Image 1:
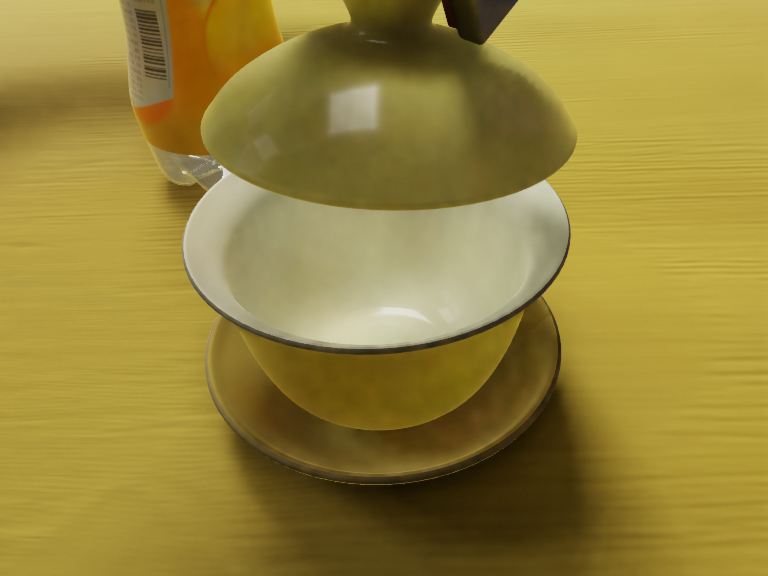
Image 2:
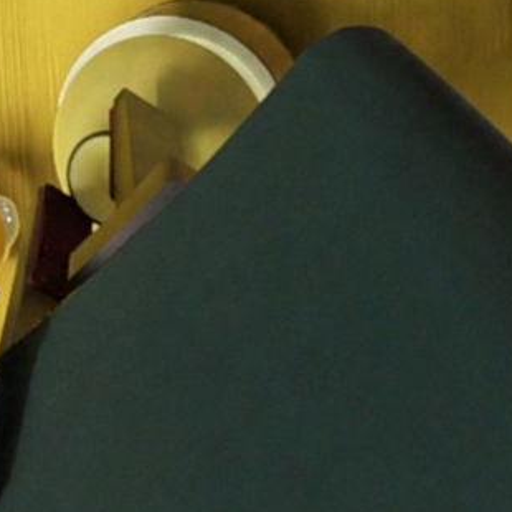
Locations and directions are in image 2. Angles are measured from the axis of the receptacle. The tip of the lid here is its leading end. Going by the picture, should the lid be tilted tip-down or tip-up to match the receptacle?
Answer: tip-up

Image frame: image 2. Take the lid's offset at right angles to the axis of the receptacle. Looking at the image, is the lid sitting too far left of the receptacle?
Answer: No

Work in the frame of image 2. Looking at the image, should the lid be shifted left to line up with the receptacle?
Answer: Yes

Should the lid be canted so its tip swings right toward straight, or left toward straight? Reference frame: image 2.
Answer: Left

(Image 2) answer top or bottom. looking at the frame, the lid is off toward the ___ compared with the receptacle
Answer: top

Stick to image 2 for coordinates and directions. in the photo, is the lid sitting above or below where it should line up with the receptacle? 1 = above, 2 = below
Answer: 1

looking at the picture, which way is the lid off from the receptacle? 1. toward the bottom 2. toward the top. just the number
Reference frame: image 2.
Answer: 2
